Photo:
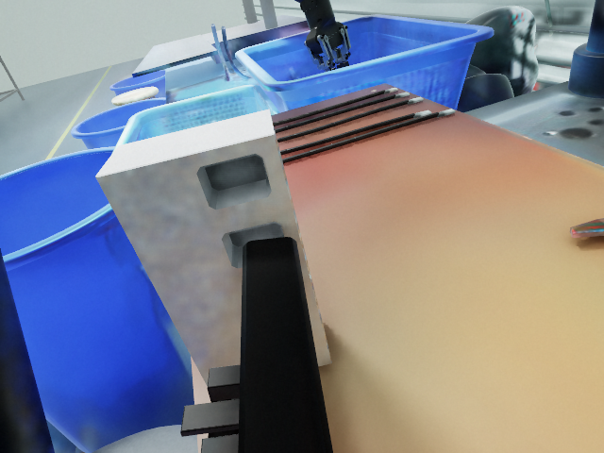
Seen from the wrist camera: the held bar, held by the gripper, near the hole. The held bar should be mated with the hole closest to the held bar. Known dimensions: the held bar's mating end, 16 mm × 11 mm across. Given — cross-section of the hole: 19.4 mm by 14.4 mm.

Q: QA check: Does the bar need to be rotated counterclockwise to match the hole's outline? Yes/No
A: Yes
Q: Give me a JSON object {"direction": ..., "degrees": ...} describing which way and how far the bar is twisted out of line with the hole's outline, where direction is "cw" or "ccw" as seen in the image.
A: {"direction": "cw", "degrees": 9}
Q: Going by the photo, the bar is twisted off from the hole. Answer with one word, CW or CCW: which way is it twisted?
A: CW
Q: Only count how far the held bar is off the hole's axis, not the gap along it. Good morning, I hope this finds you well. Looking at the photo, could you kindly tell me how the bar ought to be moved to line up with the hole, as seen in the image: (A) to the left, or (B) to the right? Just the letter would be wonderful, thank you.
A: A
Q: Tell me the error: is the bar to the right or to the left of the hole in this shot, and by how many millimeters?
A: To the right, 4.6 millimeters
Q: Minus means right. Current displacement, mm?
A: -4.6 mm
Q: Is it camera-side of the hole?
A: Yes.
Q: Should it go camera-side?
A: No.
